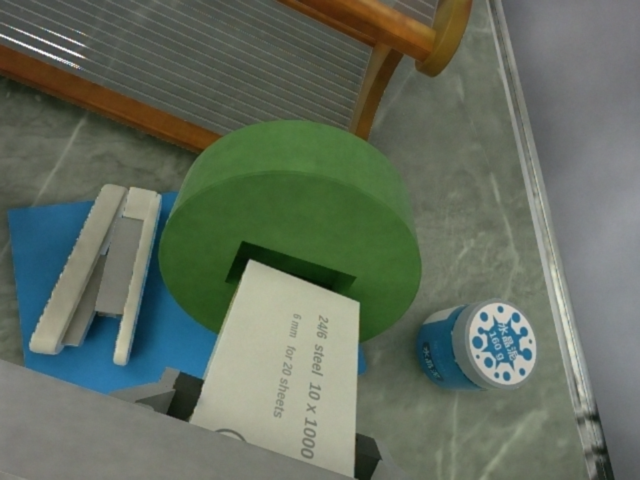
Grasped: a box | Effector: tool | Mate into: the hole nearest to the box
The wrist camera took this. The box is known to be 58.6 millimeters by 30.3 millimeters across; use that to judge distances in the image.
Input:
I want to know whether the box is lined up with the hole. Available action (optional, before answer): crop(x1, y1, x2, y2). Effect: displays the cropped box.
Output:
crop(100, 110, 470, 480)
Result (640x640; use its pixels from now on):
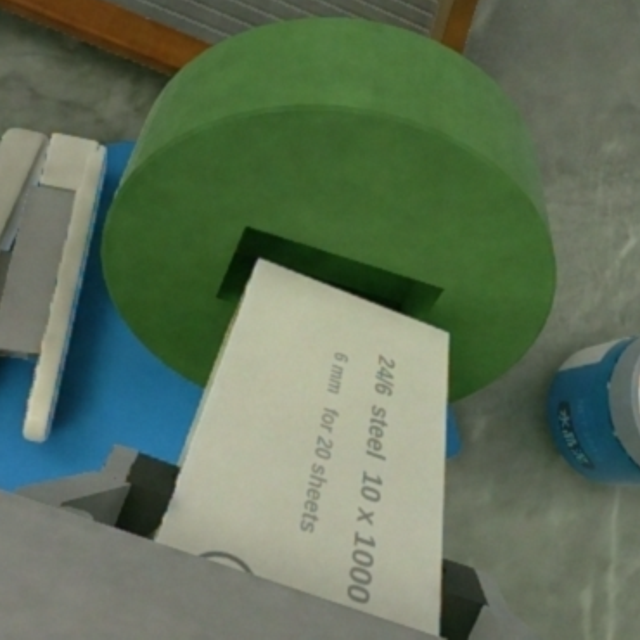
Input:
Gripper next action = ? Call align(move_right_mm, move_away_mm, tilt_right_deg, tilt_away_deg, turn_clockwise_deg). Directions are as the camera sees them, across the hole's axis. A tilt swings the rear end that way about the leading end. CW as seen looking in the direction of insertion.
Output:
align(-3.4, -7.4, 4, 9, 0)
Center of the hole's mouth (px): [328, 293]
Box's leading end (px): [336, 331]
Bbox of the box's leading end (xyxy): [226, 256, 450, 399]
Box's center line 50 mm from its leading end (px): [309, 466]
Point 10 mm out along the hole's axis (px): [326, 319]
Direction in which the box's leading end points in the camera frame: [0.09, -0.54, 0.83]
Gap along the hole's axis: 0.8 cm
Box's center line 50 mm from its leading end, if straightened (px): [322, 486]
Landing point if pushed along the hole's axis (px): [338, 311]
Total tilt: 10 deg
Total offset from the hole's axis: 0.8 cm
